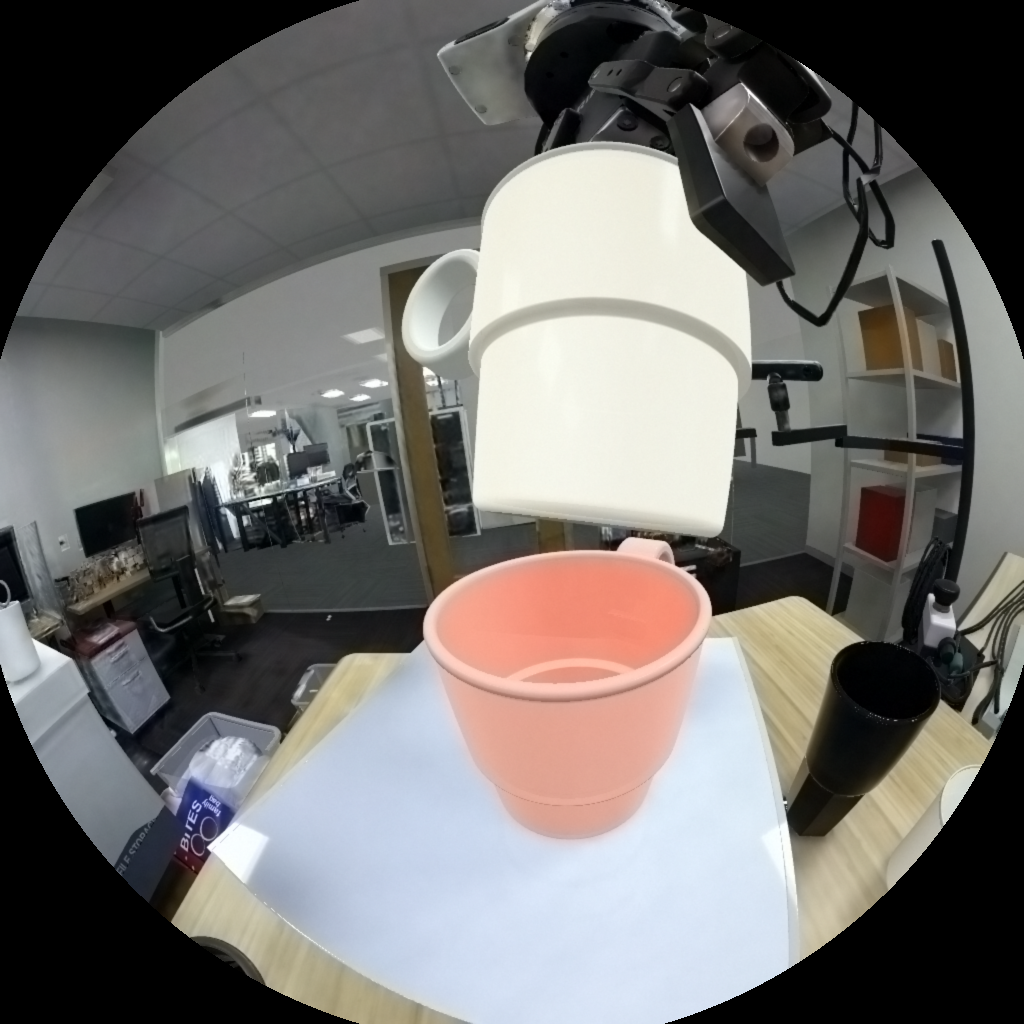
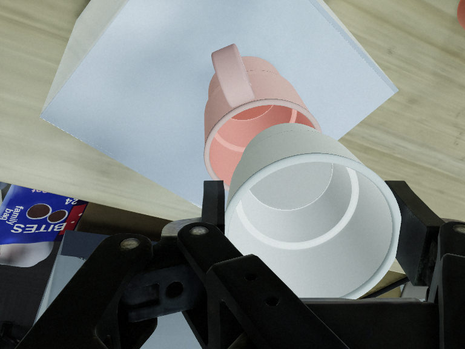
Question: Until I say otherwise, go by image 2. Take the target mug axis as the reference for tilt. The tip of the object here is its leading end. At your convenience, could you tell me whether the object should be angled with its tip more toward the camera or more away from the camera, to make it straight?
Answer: Toward
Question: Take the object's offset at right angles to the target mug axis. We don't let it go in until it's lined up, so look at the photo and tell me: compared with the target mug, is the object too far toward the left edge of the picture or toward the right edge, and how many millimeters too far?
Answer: Toward the right edge, 8.7 mm
